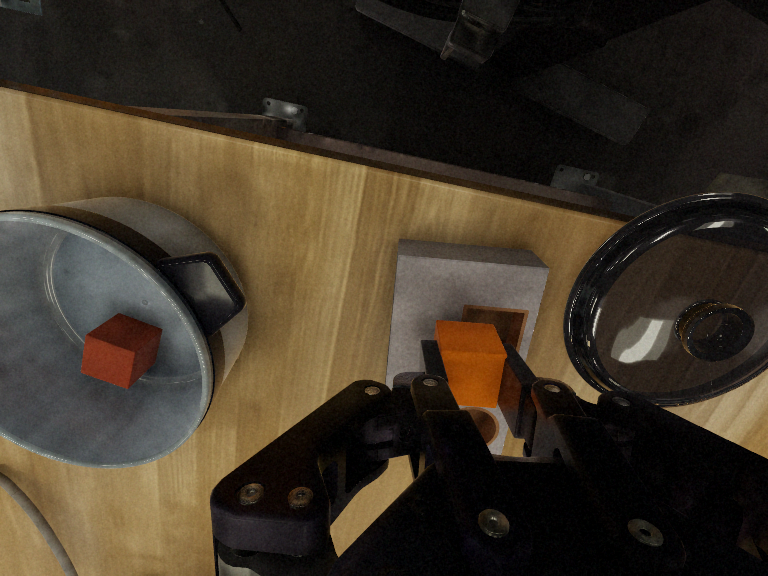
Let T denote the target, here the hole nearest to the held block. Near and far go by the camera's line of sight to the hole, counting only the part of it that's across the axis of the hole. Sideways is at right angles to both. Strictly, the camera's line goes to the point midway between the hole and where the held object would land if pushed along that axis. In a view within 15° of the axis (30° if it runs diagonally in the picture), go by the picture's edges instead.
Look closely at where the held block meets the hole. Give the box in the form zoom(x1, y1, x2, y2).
zoom(350, 240, 600, 490)
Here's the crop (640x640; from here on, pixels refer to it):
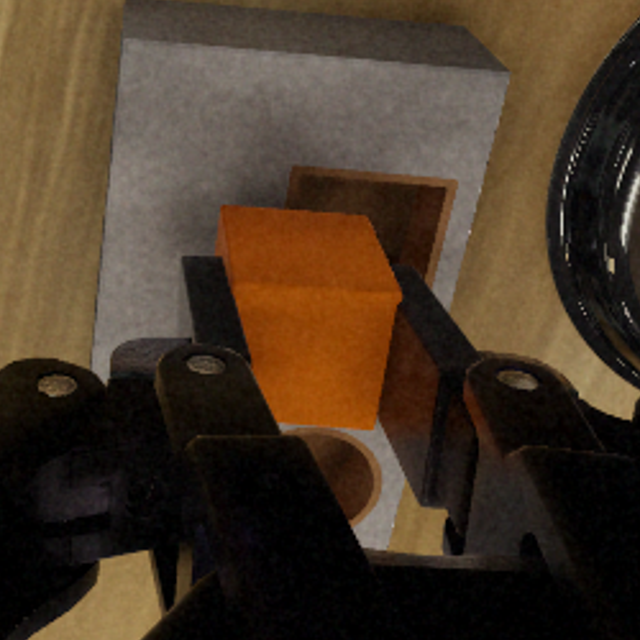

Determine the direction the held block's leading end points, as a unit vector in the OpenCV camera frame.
[0.05, -0.38, 0.92]

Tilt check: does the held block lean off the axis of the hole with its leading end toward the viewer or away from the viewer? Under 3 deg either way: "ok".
ok

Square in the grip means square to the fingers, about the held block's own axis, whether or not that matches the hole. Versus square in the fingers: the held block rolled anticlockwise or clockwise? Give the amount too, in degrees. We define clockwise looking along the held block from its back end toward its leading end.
2 deg clockwise

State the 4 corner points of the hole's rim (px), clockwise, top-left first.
[299, 174], [447, 187], [416, 313], [276, 301]

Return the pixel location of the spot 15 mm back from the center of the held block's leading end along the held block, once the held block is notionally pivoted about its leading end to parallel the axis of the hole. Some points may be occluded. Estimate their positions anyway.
[296, 320]

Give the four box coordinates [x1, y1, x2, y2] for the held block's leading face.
[204, 203, 368, 339]

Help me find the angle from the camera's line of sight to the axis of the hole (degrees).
32

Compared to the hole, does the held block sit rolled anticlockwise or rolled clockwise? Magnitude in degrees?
1 deg anticlockwise

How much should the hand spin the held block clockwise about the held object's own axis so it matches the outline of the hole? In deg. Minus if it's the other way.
1

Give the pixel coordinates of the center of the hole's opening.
[359, 245]

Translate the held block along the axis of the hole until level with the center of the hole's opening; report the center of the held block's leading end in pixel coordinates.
[276, 246]

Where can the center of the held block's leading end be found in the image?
[283, 273]

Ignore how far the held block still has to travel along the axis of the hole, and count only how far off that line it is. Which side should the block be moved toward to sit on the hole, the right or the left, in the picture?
right

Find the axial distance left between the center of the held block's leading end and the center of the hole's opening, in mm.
9.7

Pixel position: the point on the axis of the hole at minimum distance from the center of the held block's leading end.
[371, 272]
